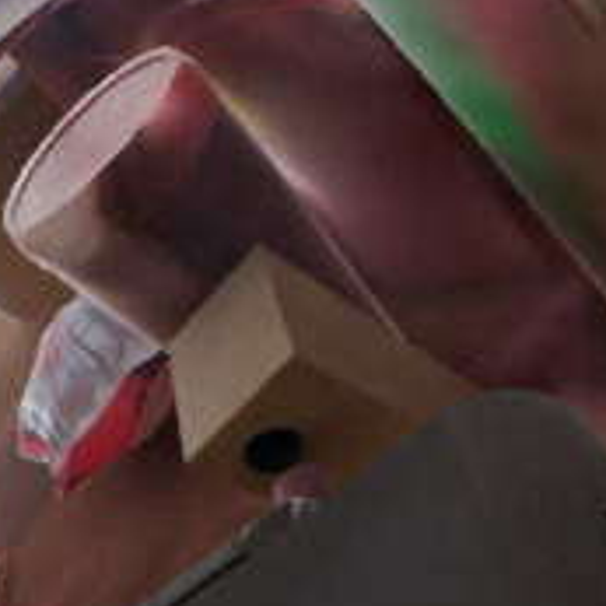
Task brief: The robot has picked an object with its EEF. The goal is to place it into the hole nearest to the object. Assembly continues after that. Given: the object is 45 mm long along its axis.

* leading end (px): (299, 483)
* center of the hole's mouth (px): (274, 451)
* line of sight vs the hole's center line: 47°
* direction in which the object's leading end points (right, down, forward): [-0.41, -0.59, 0.69]
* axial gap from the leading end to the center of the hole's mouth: 7.5 mm
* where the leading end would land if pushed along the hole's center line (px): (290, 452)

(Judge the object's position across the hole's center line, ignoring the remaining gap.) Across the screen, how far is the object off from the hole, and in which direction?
2.7 mm to the right

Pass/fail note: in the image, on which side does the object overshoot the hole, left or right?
Right

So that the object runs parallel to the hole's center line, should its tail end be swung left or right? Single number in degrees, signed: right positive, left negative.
-6
